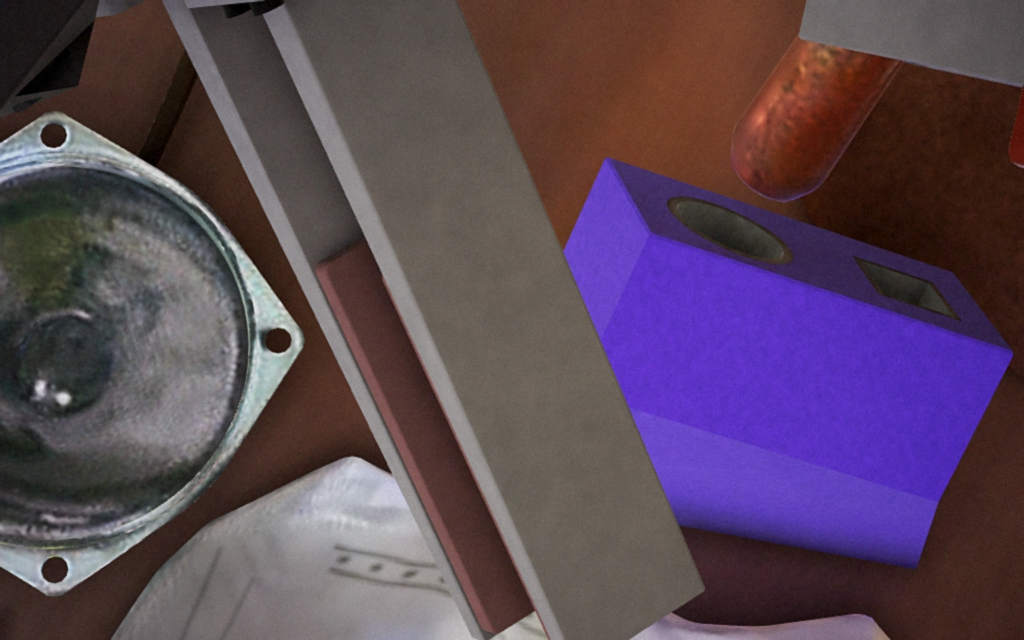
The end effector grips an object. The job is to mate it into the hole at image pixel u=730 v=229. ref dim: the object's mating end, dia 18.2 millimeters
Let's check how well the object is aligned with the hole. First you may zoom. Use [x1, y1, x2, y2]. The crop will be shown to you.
[530, 0, 990, 460]
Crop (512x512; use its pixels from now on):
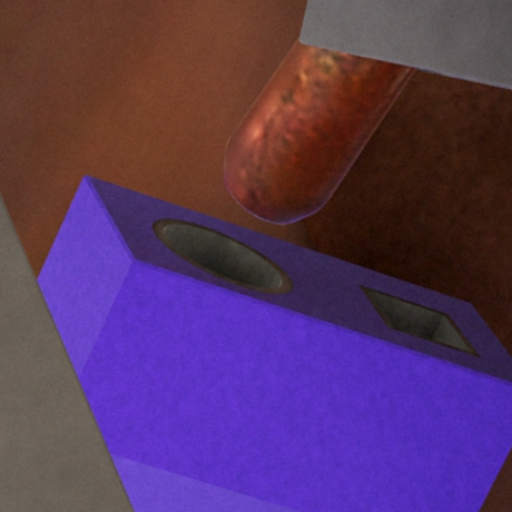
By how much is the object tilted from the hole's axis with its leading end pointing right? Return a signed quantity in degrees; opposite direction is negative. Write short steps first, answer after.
Leading end at [255, 202]
20 mm back along its center line: [324, 103]
If it were straight, that would be at [308, 89]
The difference has a component of 20.0 px right
At about 6.47 px/mm, that's 20.0 / 6.47 = 3.1 mm
Its rear end leans asin(3.1 / 20) = 9° that way, so its leading end points left
Answer: -9
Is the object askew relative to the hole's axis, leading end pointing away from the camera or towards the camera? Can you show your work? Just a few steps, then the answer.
If it were straight, the object would be seen about 75° from end-on
It's seen about 68° from end-on
Its rear end leans 75 - 68 = 7° towards the camera, so its leading end points away from the camera
Answer: Away
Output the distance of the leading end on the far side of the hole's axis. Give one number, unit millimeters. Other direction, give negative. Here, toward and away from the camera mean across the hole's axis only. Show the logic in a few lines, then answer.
Leading end at [255, 202], hole at [222, 255]
Gap along the axis ≈ 15.6 mm
Pushed straight in, it lands at [215, 288]
Its miss has a component of 33.0 px towards the camera
Scale that way ≈ 1.74 px/mm
Offset = 33.0 / 1.74 = 19.0 mm
Answer: -19.0
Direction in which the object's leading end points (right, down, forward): [-0.49, 0.74, 0.45]
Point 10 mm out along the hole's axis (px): [247, 202]
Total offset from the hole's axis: 19.0 mm
